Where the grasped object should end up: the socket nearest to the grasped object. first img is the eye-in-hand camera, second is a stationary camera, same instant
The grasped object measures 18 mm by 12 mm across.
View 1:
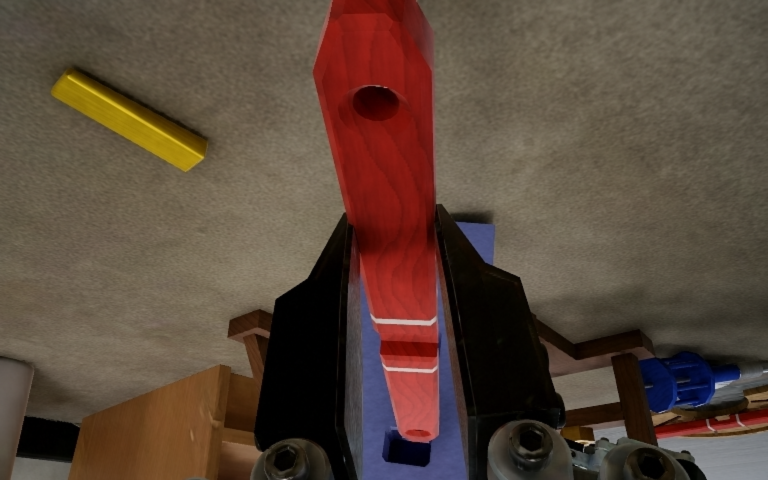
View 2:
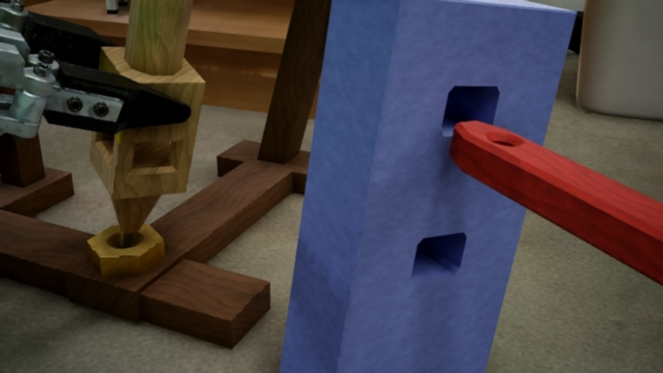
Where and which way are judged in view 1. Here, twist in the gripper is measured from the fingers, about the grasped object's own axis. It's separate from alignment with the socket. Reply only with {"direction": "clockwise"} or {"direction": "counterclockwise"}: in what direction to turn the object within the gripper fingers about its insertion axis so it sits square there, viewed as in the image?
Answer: {"direction": "counterclockwise"}
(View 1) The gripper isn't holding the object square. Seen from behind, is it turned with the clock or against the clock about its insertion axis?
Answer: It's turned with the clock.
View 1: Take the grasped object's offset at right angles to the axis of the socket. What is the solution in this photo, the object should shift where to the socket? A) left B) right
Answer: A
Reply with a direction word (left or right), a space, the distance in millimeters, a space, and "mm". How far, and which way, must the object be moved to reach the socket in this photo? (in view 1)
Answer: left 6.2 mm
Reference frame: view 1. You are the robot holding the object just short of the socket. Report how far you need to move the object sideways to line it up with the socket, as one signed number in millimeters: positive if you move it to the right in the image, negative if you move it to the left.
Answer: -6.2 mm
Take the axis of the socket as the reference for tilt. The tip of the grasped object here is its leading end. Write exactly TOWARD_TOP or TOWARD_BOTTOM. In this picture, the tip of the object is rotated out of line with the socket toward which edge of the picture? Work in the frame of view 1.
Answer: TOWARD_BOTTOM
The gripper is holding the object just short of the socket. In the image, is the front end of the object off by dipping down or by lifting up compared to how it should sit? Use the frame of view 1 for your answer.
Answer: down
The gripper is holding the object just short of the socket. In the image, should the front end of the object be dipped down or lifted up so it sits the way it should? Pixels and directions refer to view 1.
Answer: up
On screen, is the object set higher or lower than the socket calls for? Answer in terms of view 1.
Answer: higher
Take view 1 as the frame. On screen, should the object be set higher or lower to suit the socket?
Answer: lower
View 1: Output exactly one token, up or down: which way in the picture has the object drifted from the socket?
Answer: up
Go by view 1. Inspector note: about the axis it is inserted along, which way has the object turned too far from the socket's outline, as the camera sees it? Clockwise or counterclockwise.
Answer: counterclockwise
